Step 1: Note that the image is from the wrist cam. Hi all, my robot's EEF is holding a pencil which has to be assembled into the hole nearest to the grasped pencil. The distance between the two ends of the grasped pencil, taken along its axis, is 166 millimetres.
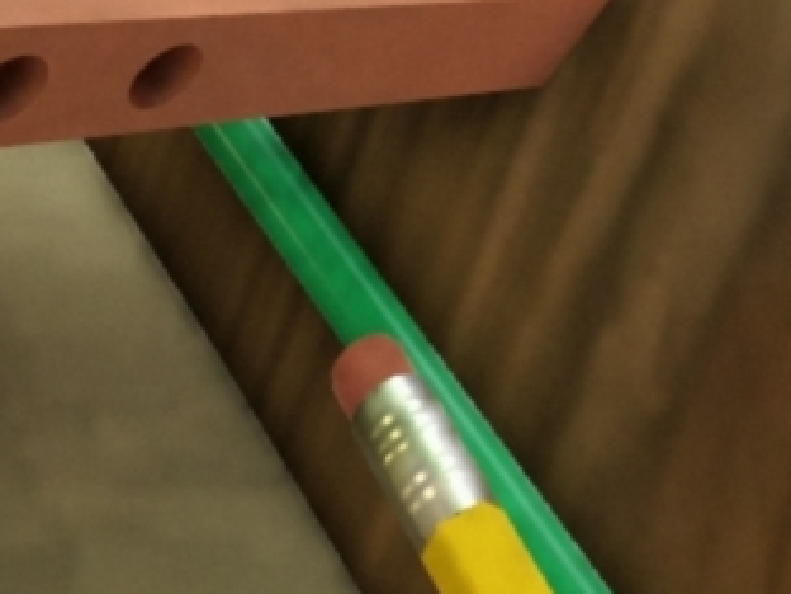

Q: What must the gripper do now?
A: Tilt the pencil's tail end 4 degrees to the right and 15 degrees away from the viewer, pivoting on its leading end. Then slide it straight in.
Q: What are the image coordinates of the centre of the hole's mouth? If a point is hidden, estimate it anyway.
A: (165, 77)
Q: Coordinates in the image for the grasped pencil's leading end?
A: (360, 357)
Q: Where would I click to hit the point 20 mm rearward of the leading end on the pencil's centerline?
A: (472, 550)
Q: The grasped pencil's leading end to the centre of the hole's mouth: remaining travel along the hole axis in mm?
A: 32.9 mm
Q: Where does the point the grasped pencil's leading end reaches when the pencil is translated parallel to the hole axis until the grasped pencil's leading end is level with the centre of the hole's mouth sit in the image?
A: (168, 74)
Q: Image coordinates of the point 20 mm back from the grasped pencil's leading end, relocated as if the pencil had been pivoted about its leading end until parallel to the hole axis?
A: (499, 561)
